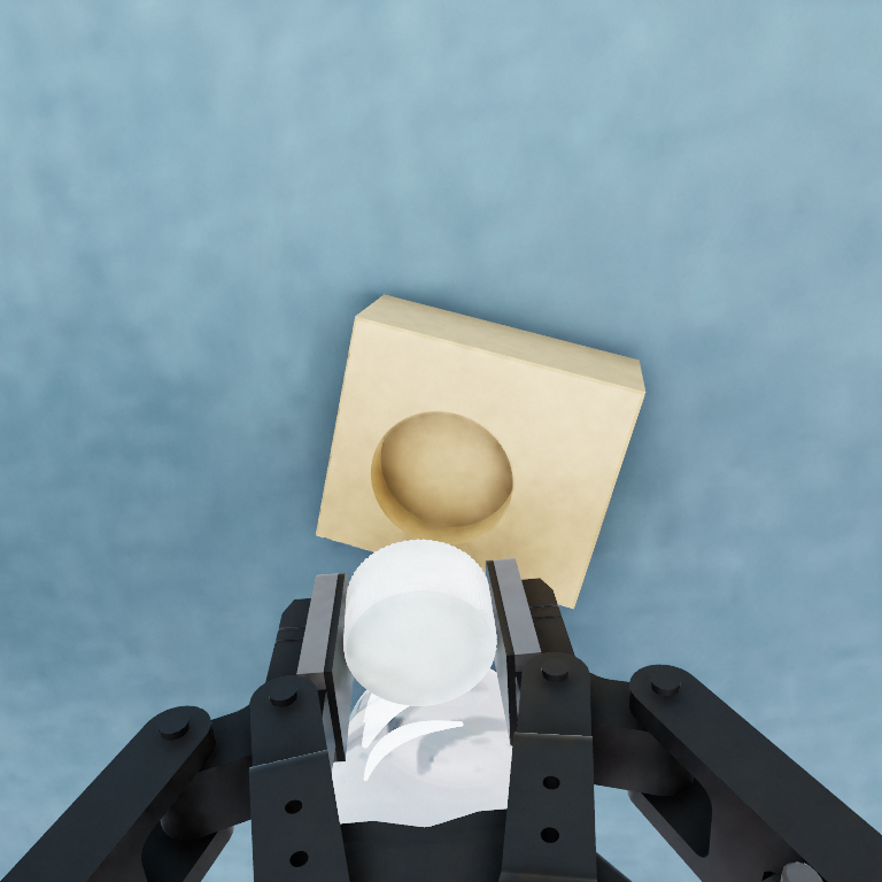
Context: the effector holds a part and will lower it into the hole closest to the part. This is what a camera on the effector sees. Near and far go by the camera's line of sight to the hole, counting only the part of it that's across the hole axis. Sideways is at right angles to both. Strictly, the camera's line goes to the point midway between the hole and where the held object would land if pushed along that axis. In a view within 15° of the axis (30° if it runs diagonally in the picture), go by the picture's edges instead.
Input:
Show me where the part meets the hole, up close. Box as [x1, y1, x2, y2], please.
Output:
[240, 350, 690, 800]
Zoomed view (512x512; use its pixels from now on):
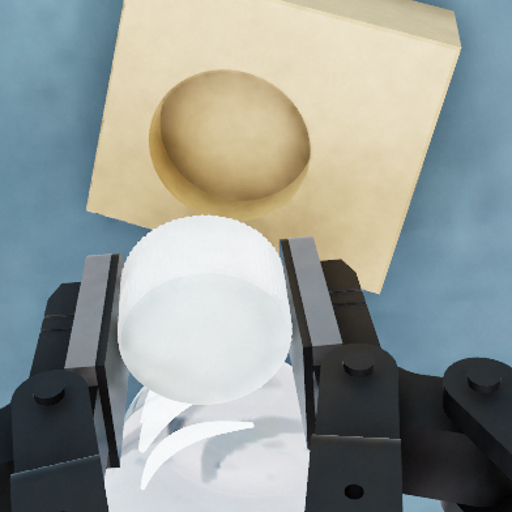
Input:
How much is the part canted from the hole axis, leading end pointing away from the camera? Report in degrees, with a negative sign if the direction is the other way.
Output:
-2
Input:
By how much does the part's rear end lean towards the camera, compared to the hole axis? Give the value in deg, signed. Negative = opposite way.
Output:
-2
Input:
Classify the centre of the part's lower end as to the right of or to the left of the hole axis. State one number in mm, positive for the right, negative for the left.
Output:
6
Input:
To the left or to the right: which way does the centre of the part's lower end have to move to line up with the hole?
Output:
Left
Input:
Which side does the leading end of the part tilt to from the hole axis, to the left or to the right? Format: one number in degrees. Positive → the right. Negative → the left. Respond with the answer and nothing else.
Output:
-14
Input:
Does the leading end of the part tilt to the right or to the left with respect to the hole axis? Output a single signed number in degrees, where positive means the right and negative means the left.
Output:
-14
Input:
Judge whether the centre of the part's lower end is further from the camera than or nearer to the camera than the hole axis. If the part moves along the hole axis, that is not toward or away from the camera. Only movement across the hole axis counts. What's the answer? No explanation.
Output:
Further
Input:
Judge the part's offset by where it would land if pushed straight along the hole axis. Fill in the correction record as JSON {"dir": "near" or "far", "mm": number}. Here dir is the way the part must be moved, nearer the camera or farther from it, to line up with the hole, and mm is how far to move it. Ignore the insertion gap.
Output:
{"dir": "near", "mm": 15}
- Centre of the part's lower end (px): (203, 282)
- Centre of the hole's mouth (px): (228, 147)
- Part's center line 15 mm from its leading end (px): (205, 332)
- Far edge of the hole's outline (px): (201, 214)
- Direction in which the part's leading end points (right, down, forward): [-0.05, -0.45, 0.89]
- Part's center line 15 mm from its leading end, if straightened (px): (187, 324)
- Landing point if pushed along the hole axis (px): (229, 212)
